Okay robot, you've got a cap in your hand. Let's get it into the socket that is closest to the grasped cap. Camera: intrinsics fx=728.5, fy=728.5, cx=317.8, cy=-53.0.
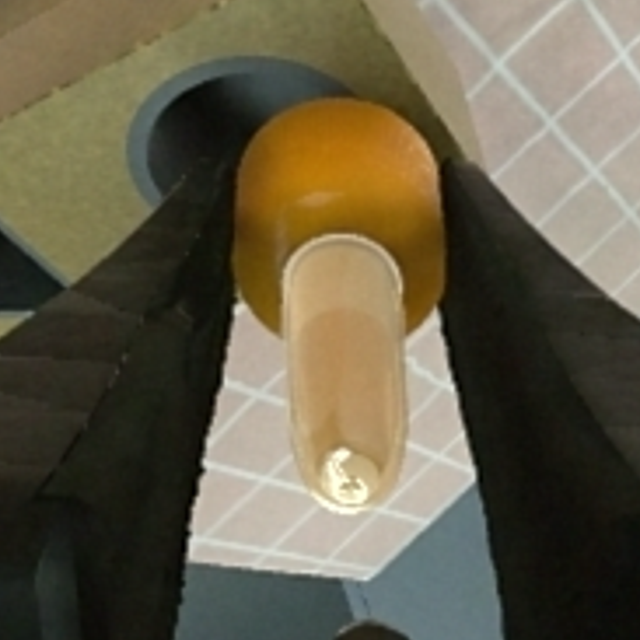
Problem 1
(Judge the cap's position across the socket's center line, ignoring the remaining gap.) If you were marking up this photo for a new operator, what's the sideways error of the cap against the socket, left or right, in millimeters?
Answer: Right, 14 mm

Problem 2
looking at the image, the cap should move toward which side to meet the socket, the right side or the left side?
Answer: the left side

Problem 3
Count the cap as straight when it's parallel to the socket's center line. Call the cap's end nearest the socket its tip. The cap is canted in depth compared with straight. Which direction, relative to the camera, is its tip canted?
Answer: Away from the camera

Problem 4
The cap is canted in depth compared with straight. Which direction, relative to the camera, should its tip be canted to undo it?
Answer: Toward the camera

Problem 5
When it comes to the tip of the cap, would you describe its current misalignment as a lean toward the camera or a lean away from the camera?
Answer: Away

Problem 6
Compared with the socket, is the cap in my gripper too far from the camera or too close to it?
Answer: It's too close to the camera.

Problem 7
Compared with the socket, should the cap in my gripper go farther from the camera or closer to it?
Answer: It should go farther from the camera.
